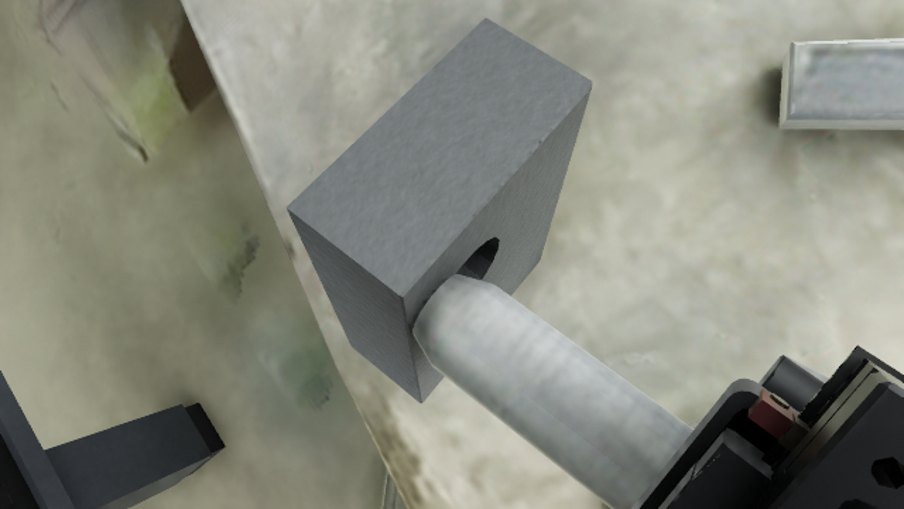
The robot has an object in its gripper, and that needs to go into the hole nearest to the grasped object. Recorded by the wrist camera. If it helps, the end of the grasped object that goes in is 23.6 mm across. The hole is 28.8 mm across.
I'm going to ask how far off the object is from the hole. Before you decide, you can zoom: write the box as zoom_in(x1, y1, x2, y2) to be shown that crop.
zoom_in(300, 39, 770, 509)
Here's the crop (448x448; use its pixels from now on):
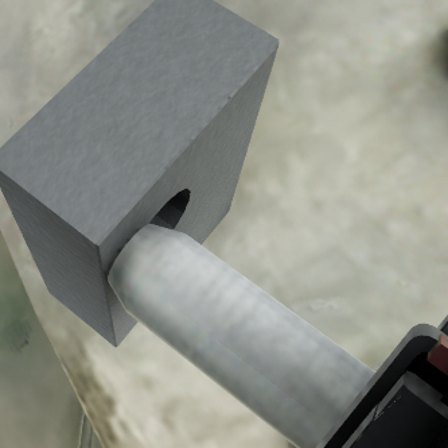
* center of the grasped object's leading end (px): [130, 253]
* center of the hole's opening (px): [158, 232]
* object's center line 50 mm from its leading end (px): [301, 382]
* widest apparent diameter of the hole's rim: 105 px
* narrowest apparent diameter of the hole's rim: 24 px
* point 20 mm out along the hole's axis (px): [217, 276]
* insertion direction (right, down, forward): [-0.78, -0.57, 0.27]
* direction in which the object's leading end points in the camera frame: [-0.78, -0.57, 0.27]
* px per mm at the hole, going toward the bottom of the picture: 3.6
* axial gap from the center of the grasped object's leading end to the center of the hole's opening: 1.2 mm
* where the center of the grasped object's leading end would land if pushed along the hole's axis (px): [127, 250]
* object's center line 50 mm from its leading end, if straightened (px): [300, 383]
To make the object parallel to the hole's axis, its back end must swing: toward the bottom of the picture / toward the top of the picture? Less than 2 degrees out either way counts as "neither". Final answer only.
neither
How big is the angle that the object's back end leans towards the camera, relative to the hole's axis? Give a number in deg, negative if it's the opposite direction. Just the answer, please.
0
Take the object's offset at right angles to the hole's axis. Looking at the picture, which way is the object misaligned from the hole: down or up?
Down
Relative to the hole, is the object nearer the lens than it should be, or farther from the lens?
Nearer
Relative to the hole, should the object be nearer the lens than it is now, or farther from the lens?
Farther
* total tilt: 0 degrees
